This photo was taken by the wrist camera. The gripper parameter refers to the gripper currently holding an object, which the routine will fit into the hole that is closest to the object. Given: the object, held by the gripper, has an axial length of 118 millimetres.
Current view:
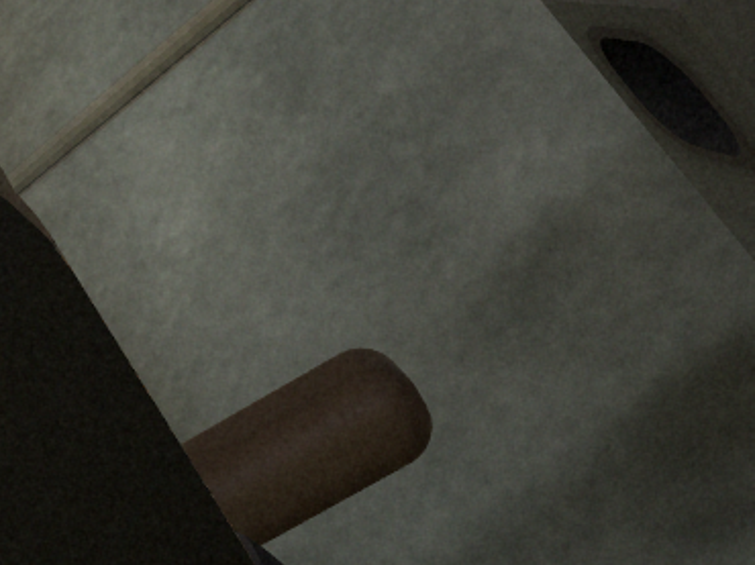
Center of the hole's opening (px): (667, 95)
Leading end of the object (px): (412, 385)
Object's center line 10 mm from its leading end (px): (316, 439)
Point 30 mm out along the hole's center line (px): (371, 337)
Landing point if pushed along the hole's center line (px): (684, 166)
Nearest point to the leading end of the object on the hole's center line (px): (369, 339)
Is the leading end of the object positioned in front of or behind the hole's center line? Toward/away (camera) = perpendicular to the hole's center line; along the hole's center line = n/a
Behind
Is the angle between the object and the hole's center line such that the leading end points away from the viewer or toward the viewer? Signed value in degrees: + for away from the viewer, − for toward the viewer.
+5
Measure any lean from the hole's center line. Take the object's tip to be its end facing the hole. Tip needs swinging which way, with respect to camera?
Toward the camera.
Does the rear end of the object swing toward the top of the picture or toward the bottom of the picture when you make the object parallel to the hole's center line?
Down
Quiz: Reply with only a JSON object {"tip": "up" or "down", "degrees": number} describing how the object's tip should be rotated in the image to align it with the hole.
{"tip": "up", "degrees": 10}
